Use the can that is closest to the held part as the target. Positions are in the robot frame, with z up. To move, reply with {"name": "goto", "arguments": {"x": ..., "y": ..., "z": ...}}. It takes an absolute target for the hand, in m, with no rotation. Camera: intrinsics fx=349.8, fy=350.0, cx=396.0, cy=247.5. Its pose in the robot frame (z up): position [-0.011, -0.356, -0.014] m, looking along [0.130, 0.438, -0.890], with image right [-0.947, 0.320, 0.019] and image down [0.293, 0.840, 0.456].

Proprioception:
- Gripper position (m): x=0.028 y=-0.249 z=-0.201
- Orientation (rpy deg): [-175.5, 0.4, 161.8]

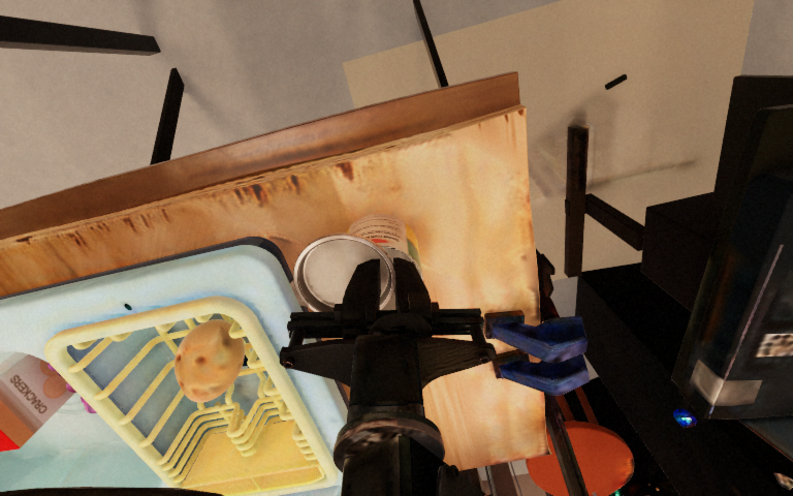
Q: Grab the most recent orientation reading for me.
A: [-175.5, 0.4, 161.8]

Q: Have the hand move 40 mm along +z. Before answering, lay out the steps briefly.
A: Now at x=0.028 y=-0.249 z=-0.201
Move by x=0.000 y=0.000 z=0.040
x: 0.028 + 0.000 = 0.028
y: -0.249 + 0.000 = -0.249
z: -0.201 + 0.040 = -0.161
=> {"name": "goto", "arguments": {"x": 0.028, "y": -0.249, "z": -0.161}}
